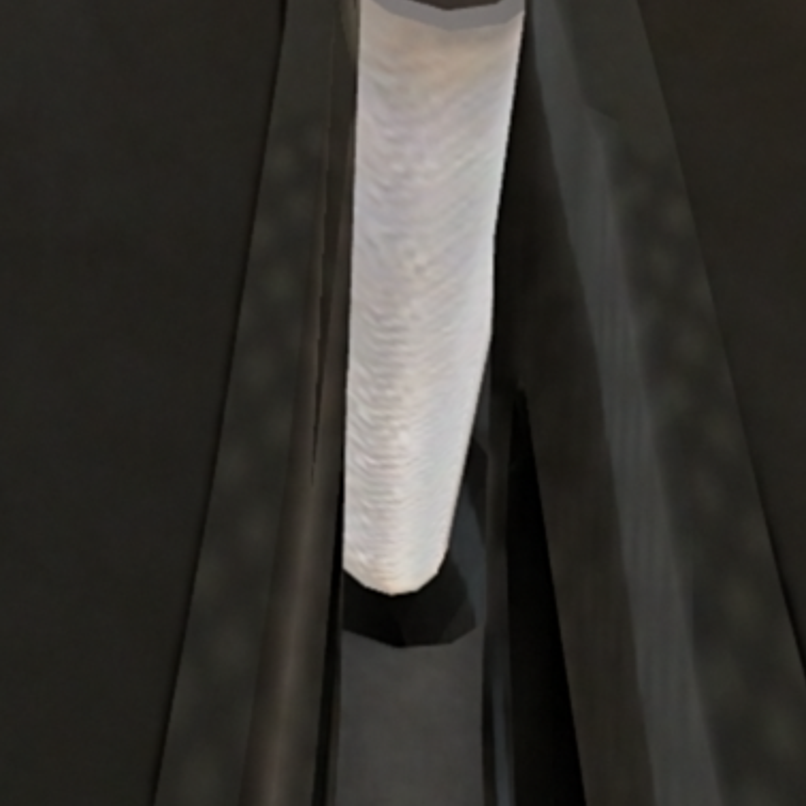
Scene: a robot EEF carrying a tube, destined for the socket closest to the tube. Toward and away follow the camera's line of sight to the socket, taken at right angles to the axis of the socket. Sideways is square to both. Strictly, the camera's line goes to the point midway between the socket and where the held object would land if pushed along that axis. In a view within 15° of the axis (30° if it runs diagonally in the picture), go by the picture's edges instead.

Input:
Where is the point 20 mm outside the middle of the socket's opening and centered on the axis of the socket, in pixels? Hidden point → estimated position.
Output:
(555,167)
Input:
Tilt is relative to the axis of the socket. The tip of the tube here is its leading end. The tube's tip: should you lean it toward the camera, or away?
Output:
toward
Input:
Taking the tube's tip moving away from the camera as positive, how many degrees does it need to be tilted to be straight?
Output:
-18°
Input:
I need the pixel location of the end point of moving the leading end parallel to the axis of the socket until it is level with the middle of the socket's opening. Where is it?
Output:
(363,544)
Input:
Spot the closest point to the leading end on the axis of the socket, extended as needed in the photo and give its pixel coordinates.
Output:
(393,466)
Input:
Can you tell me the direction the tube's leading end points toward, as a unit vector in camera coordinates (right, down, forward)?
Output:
[-0.04, 0.42, 0.91]
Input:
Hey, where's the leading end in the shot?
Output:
(381,512)
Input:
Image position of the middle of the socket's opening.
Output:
(375,499)
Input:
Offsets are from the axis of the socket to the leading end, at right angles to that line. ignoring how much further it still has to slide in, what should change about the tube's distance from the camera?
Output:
make it farther
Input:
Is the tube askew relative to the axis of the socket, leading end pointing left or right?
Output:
right
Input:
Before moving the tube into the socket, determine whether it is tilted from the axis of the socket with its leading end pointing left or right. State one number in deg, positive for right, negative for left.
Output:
8
